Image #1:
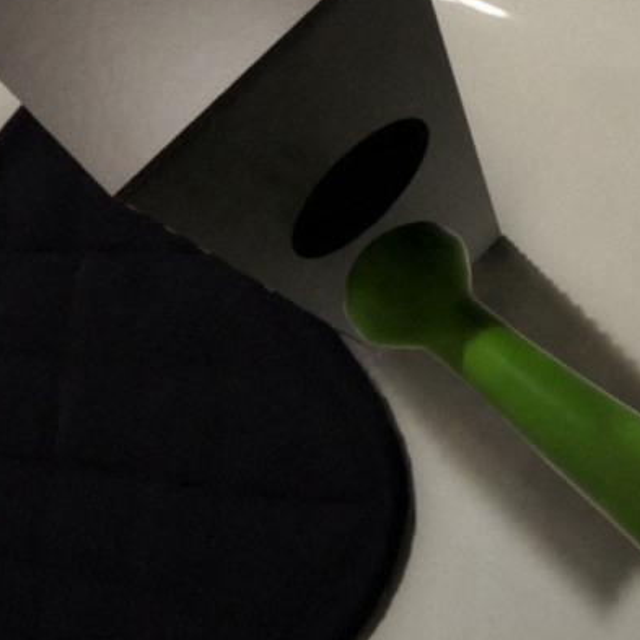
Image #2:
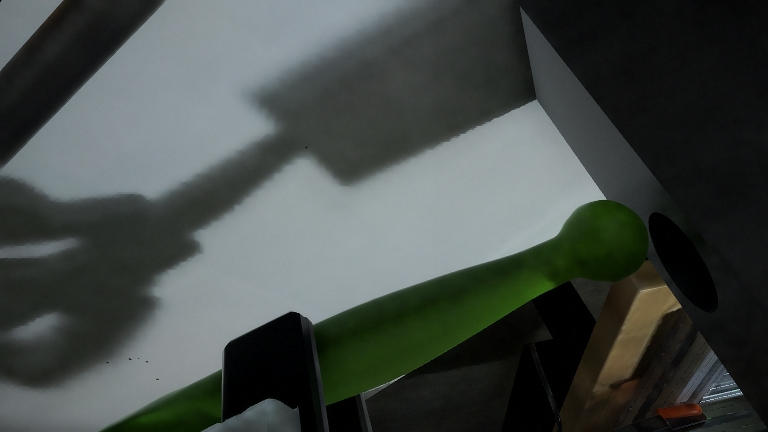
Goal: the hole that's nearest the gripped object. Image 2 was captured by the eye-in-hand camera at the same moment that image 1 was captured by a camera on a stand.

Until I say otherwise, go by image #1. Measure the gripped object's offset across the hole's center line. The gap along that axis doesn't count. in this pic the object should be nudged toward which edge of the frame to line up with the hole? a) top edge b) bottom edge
a
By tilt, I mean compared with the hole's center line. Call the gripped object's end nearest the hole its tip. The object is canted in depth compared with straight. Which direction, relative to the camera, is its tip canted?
Toward the camera
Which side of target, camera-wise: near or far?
Far.
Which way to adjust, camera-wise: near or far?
Near.
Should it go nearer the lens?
Yes
